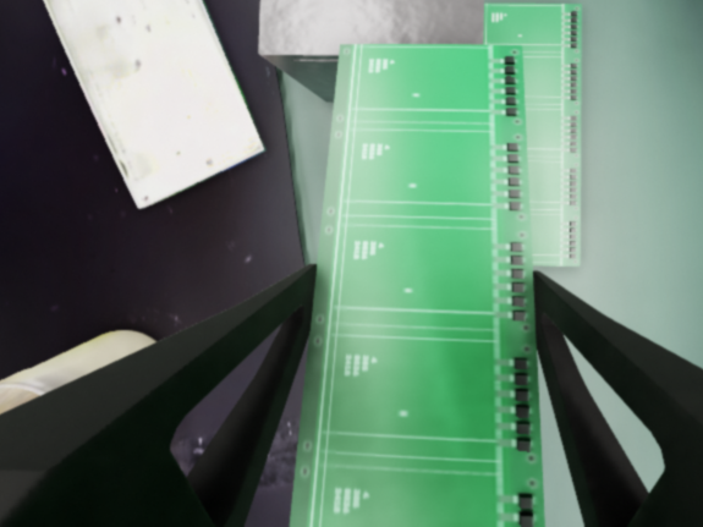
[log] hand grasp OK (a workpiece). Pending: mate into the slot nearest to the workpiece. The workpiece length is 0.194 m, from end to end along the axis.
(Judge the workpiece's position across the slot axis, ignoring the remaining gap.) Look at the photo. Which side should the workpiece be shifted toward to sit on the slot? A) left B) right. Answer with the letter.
A
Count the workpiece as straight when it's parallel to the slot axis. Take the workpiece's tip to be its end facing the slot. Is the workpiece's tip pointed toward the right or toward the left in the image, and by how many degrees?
Toward the right, 2°
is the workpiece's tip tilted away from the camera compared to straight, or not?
yes
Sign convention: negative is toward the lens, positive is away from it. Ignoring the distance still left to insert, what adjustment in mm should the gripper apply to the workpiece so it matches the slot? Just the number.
23.8
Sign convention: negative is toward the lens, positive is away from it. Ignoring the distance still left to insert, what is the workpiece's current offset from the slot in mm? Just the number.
-23.8
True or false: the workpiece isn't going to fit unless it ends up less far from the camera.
False
